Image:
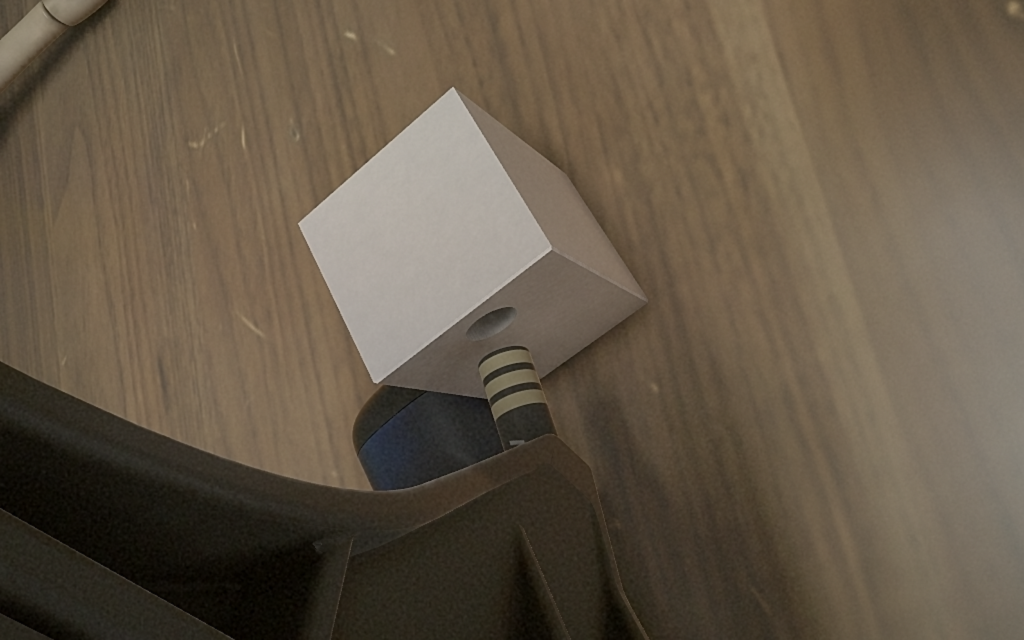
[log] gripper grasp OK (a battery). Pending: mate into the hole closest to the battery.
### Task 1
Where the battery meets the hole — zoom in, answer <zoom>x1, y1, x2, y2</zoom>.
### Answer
<zoom>400, 240, 630, 470</zoom>
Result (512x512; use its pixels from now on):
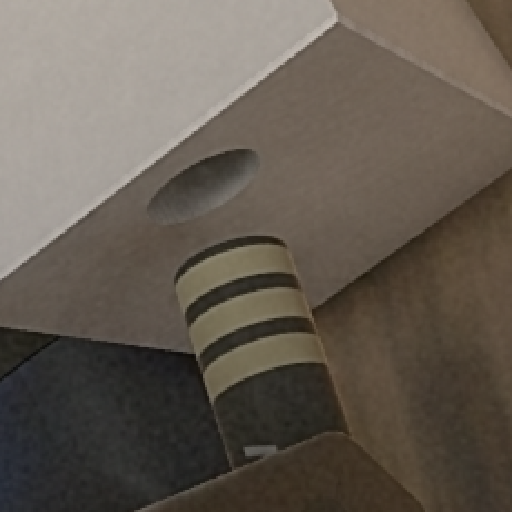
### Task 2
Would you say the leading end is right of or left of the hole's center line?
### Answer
Left
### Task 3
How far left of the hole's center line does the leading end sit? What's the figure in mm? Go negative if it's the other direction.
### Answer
1.0
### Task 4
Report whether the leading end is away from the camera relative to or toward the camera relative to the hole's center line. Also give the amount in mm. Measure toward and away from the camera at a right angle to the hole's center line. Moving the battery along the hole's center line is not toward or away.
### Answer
3.1 mm toward
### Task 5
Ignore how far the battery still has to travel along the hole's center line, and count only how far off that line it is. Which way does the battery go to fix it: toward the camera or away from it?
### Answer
Away from the camera, 3.1 mm.
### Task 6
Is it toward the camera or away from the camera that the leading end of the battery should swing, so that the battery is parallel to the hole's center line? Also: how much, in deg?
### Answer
2° toward
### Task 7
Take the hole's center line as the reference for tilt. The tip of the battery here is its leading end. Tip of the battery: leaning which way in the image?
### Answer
Right
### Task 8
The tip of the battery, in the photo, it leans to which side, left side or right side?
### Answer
right
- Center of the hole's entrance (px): (204, 187)
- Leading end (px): (226, 251)
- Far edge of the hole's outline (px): (215, 208)
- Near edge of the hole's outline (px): (191, 165)
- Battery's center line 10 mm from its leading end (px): (261, 357)
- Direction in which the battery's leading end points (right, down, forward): [-0.29, -0.87, 0.40]
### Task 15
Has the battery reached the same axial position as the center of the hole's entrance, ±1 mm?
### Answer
No
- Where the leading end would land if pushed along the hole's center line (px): (187, 181)
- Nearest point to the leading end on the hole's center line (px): (242, 256)
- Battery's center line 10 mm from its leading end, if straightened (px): (280, 349)
